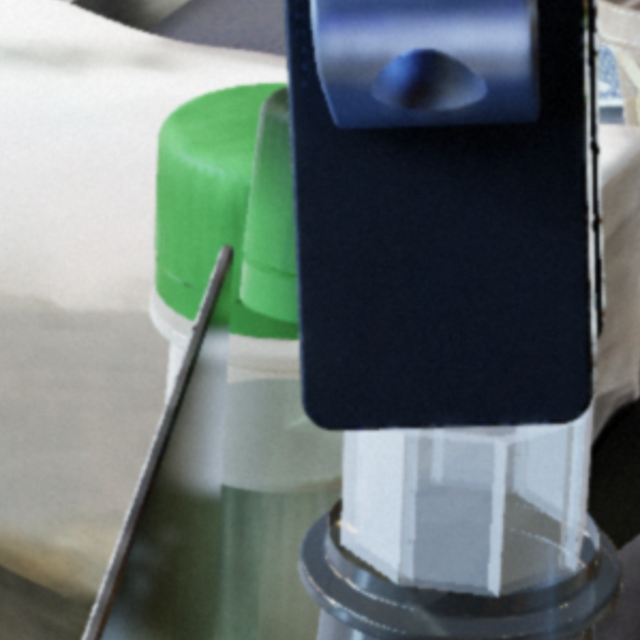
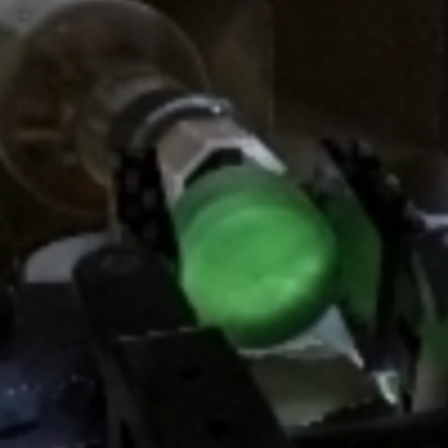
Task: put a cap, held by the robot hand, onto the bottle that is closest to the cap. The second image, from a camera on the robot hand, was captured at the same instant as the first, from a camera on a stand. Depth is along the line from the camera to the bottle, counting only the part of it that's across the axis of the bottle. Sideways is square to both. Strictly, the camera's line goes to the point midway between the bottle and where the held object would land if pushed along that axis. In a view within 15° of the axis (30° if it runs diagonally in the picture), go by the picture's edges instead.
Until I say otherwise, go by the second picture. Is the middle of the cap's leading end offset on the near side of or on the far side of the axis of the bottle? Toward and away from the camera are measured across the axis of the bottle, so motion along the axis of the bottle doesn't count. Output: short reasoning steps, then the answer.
The second picture: leading end at (240, 242), bottle at (230, 196)
The first picture: leading end at (400, 315), bottle at (470, 387)
Let g be the gap along the axis, d the offset away from the second picture's camera, and s the offset downward in the second picture
s ≈ 4.9 mm
In the second picture it looks 5.6 mm out along the axis: 0.5 g + 0.86 d - 0.02 s = 5.6
In the first picture it looks 5.5 mm out along the axis: 0.9 g - 0.31 d + 0.3 s = 5.5
Solving: g = 5.6 mm, d = 3.4 mm
Final answer: Far side
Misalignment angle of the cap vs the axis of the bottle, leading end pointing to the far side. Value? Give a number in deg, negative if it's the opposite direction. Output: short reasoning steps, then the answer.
Leading end at (240, 242)
10 mm back along its center line: (251, 264)
If it were straight, that would be at (267, 264)
The difference has a component of 12.1 px to the near side
At about 5.48 px/mm, that's 12.1 / 5.48 = 2.2 mm
Its tail end leans asin(2.2 / 10) = 13° that way, so its leading end points to the far side
Final answer: +13
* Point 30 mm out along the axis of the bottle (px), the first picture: (489, 33)
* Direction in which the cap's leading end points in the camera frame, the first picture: [-0.10, 0.98, 0.17]
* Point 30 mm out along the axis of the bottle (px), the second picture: (318, 260)
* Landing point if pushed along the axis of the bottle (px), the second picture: (226, 231)
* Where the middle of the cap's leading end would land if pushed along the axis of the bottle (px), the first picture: (397, 378)
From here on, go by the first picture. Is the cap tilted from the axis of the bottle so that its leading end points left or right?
Left
